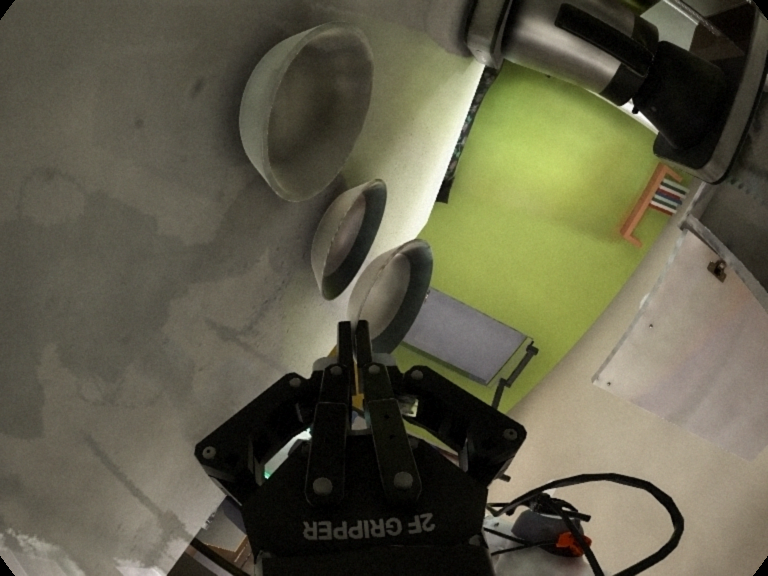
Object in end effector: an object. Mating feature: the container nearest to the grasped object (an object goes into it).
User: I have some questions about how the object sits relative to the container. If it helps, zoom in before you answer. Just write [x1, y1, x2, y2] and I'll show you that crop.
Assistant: [130, 100, 430, 400]
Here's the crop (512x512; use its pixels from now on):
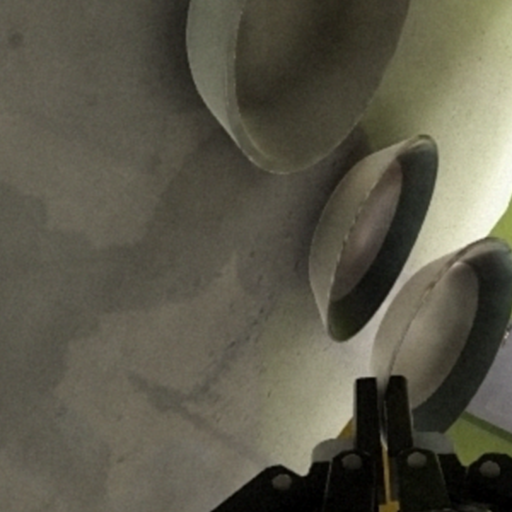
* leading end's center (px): (414, 330)
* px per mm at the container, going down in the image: 2.5
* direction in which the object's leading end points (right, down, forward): [-0.81, -0.39, 0.43]
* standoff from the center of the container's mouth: 26 mm
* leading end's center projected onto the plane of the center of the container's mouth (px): (356, 301)

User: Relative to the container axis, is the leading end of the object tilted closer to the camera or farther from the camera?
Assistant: farther

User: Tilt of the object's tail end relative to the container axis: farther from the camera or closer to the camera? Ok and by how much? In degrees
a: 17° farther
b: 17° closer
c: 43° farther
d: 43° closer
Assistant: b

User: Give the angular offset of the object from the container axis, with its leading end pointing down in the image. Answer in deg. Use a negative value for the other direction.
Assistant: +1

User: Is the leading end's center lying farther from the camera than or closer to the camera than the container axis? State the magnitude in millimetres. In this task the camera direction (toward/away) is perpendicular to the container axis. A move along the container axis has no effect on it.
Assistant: Hard to tell from this view: probably between 7 mm closer and 4 mm farther. I'd look again from closer, or from another side.
